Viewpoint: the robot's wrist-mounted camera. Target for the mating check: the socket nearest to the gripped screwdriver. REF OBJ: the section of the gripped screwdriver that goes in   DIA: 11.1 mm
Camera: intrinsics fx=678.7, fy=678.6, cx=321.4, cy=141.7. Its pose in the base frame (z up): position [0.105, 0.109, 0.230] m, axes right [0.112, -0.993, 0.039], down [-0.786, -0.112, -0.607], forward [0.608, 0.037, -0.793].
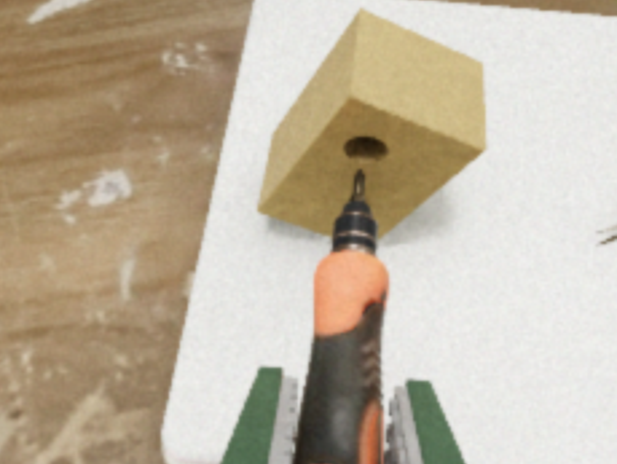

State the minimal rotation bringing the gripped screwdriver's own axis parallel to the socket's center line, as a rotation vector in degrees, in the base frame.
[0, -5, -1]

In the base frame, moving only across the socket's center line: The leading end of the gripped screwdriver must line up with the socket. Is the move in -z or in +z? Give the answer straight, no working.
+z

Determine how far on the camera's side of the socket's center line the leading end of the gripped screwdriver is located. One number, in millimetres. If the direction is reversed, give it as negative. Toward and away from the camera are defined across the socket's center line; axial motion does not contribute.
-4.3

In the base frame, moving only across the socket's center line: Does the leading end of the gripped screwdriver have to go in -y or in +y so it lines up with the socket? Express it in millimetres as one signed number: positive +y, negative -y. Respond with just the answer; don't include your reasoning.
-0.9

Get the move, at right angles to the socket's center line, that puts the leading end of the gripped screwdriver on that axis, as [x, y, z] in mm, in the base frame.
[0.0, -0.9, 4.4]

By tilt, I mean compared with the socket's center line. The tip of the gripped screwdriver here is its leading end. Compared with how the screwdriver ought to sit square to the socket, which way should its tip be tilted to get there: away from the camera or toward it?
Toward it

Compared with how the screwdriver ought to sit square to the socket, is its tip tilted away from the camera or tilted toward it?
Away from the camera

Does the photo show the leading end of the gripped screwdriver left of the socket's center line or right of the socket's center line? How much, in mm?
Left, 1.1 mm
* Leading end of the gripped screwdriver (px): [360, 169]
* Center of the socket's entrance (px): [366, 150]
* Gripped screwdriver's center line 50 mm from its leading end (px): [346, 343]
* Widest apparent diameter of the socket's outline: 44 px
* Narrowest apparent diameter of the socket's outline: 27 px
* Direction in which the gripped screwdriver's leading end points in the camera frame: [0.10, -0.74, 0.67]
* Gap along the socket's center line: 3.4 mm
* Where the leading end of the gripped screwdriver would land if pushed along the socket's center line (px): [361, 159]
